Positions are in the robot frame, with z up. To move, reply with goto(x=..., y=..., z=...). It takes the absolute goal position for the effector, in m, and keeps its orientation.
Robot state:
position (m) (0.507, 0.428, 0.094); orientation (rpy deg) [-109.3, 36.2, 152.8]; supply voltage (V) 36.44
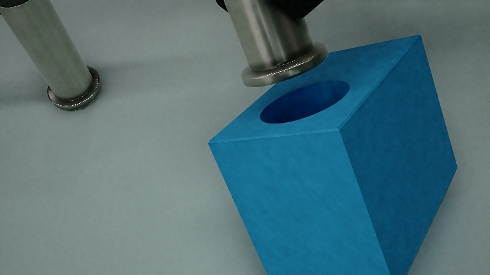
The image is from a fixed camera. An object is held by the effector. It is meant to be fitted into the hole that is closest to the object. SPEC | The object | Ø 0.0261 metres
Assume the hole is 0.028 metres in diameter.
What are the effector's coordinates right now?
(0.507, 0.428, 0.094)
